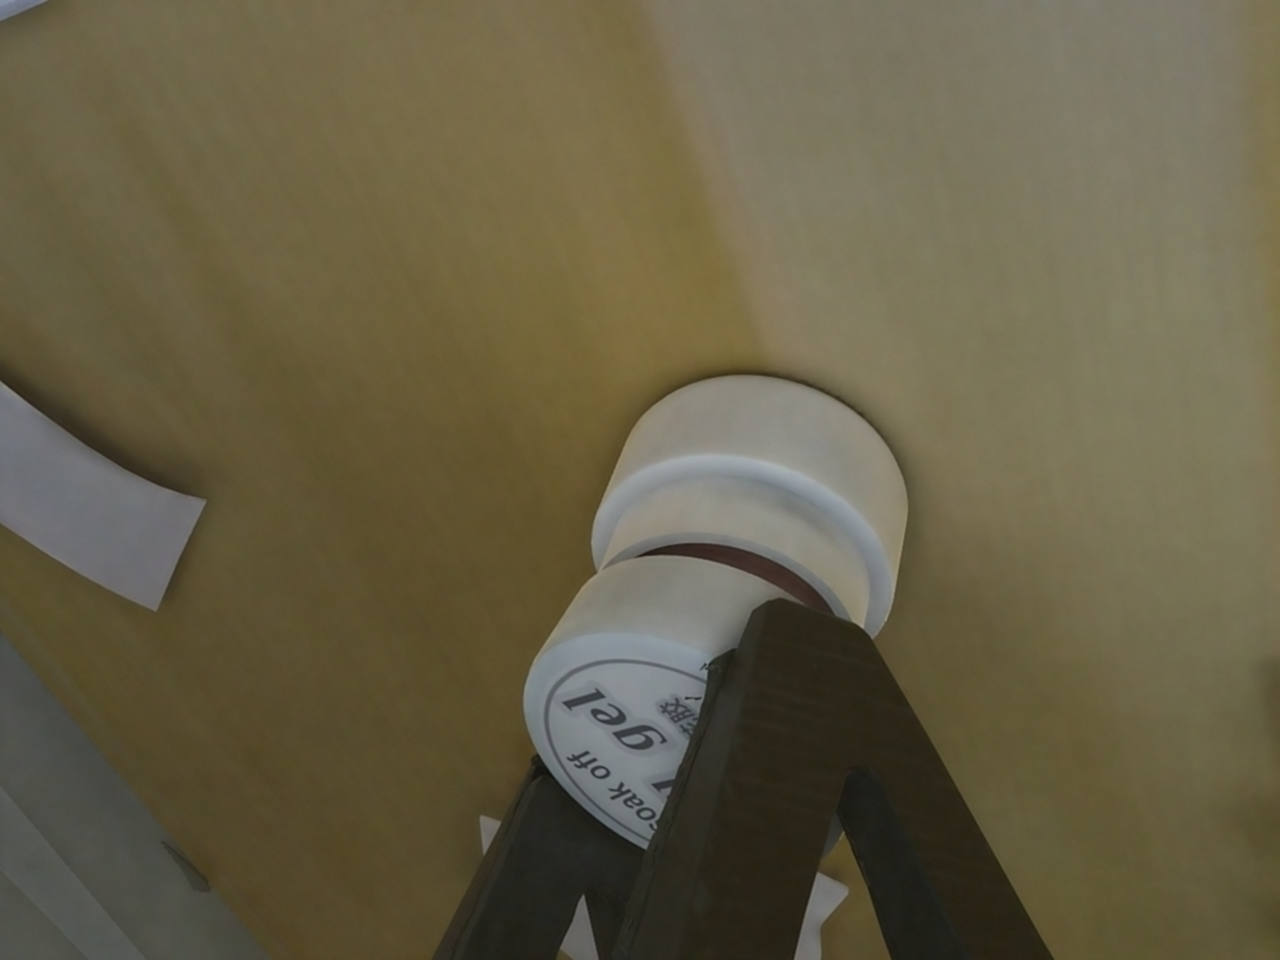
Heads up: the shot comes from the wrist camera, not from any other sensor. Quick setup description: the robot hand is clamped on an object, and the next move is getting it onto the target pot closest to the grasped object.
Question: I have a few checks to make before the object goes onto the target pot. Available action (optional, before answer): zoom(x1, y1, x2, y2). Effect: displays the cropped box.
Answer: zoom(510, 400, 1020, 910)
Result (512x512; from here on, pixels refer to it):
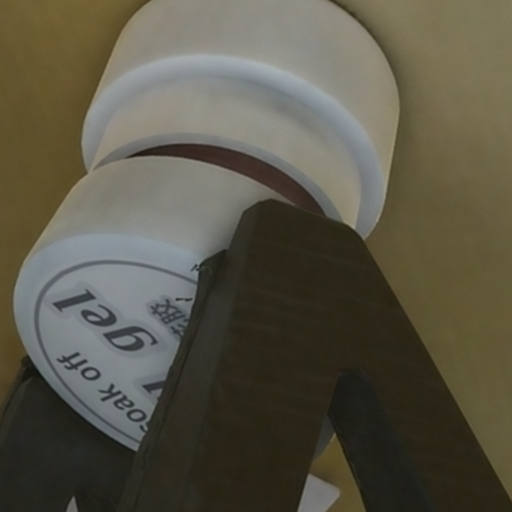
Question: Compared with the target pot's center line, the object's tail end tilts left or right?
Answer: Left
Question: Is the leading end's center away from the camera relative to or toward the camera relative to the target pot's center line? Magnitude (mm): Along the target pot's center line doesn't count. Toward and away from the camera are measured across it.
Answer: Toward, 2.2 mm
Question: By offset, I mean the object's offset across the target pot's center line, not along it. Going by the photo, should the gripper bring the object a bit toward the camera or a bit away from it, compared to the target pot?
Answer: A bit away from the camera, 2.2 mm.
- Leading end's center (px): (210, 284)
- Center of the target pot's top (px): (212, 234)
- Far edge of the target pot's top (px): (188, 317)
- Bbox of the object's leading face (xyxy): [58, 154, 373, 400]
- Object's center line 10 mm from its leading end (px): (172, 357)
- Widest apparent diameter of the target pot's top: 275 px
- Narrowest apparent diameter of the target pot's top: 183 px
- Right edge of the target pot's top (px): (346, 273)
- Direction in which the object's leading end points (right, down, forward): [0.40, -0.60, 0.69]
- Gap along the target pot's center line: 8.3 mm
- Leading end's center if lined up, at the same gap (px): (194, 293)
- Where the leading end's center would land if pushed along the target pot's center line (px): (227, 224)
